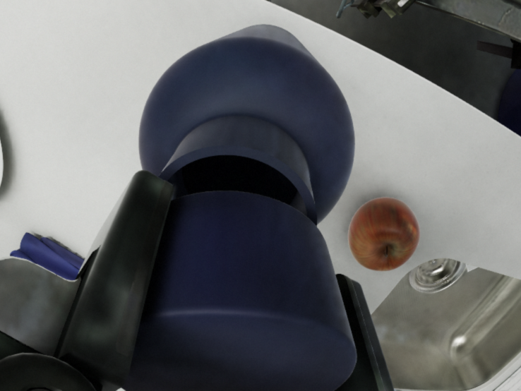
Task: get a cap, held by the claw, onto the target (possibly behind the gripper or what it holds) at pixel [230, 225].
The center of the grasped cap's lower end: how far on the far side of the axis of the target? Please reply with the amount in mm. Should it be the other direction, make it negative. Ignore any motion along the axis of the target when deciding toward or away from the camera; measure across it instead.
7.7
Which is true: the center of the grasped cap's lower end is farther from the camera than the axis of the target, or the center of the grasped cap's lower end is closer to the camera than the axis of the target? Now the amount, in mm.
7.7 mm farther
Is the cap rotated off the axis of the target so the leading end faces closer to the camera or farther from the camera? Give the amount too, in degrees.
5.7° closer
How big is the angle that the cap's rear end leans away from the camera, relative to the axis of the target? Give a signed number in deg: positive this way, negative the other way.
5.7
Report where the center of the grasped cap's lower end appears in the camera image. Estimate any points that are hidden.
(227, 269)
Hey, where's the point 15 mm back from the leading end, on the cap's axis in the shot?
(226, 327)
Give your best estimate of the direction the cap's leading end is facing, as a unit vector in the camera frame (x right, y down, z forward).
[-0.05, -0.40, 0.91]
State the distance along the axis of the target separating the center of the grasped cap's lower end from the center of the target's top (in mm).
5.5
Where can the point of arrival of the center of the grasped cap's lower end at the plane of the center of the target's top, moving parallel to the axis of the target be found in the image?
(230, 253)
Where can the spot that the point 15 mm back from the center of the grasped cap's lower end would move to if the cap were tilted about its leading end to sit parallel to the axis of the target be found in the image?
(217, 322)
